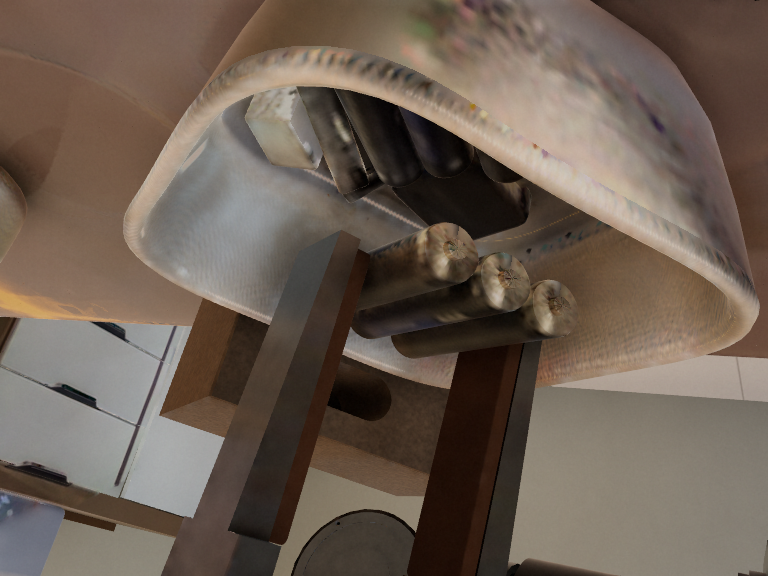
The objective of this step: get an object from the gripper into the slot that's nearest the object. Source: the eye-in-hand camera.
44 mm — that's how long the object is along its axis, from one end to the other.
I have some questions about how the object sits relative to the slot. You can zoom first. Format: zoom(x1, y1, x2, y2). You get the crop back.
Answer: zoom(170, 126, 620, 576)
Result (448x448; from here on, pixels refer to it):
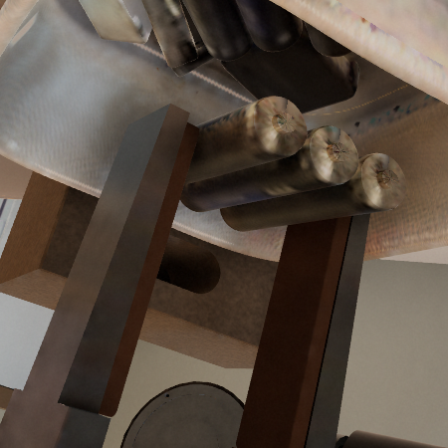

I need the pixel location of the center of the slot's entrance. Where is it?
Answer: (159, 254)

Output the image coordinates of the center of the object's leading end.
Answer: (196, 189)

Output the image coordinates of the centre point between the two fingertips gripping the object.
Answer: (251, 170)

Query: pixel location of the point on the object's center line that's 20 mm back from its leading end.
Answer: (250, 175)

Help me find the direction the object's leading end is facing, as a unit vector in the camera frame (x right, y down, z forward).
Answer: [-0.51, 0.16, 0.84]

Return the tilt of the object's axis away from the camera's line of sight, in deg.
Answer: 31

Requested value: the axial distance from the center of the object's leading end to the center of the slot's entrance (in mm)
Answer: 23.1

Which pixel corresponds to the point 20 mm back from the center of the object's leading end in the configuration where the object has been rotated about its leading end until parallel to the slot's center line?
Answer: (248, 167)

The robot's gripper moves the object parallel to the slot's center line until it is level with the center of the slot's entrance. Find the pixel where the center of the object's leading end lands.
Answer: (148, 210)

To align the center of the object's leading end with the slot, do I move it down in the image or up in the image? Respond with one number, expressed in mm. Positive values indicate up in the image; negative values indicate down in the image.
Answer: -10.3

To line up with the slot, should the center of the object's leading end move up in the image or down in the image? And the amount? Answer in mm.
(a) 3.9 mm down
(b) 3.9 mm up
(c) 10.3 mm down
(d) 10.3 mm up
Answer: c

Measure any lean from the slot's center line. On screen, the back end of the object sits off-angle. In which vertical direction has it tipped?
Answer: Down

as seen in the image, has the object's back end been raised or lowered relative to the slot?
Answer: it's been lowered.
